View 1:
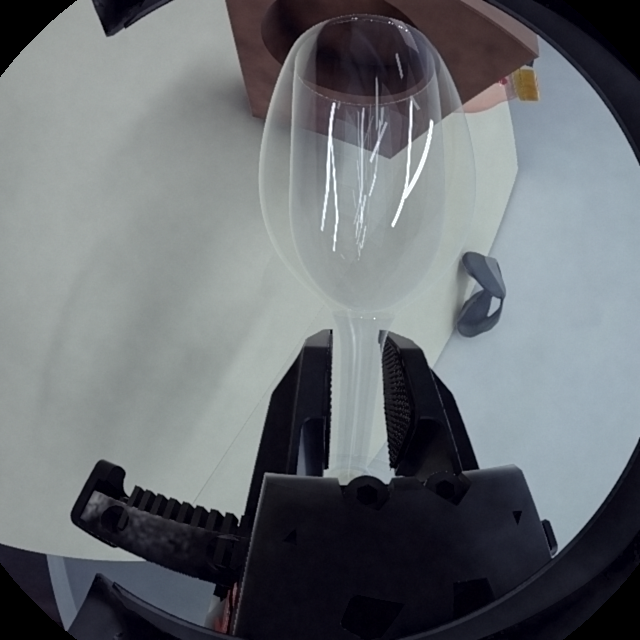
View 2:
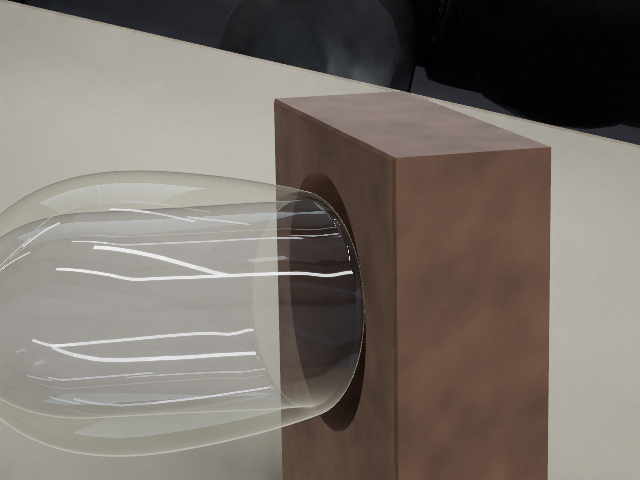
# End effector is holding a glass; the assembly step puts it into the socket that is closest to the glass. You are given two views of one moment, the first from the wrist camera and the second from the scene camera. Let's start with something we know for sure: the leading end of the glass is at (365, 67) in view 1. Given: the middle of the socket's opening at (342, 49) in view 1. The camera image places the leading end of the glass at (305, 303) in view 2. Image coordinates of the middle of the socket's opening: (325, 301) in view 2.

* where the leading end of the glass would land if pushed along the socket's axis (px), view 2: (337, 300)
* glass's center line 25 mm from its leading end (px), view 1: (366, 114)
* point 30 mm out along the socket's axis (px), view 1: (320, 100)

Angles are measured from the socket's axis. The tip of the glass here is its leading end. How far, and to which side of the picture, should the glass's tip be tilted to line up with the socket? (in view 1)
14.2° to the right
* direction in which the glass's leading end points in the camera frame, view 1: [0.04, -0.99, -0.15]
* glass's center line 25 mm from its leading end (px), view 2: (220, 308)
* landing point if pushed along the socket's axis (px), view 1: (370, 54)

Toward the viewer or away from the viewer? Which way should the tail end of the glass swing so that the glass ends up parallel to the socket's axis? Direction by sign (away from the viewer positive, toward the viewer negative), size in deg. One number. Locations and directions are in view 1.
5.8

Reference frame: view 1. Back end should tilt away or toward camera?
away
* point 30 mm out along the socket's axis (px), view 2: (214, 311)

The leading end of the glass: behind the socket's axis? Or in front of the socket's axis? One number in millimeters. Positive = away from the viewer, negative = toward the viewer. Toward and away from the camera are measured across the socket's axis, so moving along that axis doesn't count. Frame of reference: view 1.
-3

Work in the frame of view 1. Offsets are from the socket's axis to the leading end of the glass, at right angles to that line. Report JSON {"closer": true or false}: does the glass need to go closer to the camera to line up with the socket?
{"closer": false}
